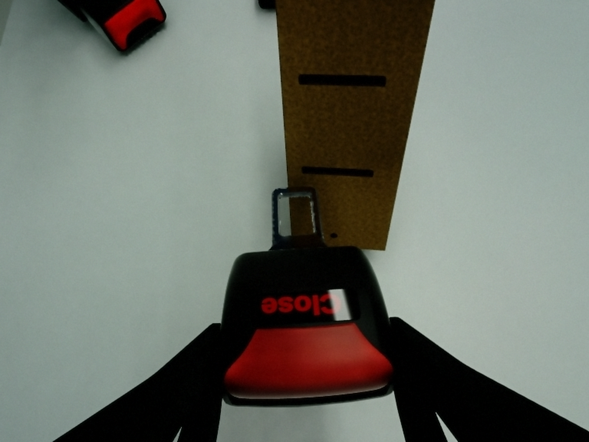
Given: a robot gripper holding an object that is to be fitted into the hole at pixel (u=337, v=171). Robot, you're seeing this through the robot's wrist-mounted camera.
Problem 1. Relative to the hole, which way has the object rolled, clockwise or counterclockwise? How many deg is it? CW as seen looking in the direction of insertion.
1° clockwise

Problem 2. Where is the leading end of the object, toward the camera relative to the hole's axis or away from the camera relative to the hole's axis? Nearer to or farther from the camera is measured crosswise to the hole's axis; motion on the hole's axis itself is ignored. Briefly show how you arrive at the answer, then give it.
Leading end at (293, 188), hole at (337, 171)
Gap along the axis ≈ 10.1 mm
Pushed straight in, it lands at (297, 174)
Its miss has a component of 8.7 px away from the camera
Scale that way ≈ 1.76 px/mm
Offset = 8.7 / 1.76 = 4.9 mm
So: Away

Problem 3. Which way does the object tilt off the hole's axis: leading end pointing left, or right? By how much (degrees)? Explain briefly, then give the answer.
Leading end at (293, 188)
50 mm back along its center line: (301, 284)
If it were straight, that would be at (273, 281)
The difference has a component of 27.6 px right
At about 2.88 px/mm, that's 27.6 / 2.88 = 9.6 mm
Its back end leans asin(9.6 / 50) = 11° that way, so its leading end points left
So: 11° left

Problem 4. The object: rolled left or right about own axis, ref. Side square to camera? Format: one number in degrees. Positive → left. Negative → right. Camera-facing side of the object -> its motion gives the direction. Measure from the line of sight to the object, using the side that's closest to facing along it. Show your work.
Across its leading end, its midline runs from (273, 189) to (314, 187)
Square to the camera, that would run from (273, 189) to (314, 186)
So it's rolled about 1° right
So: -1
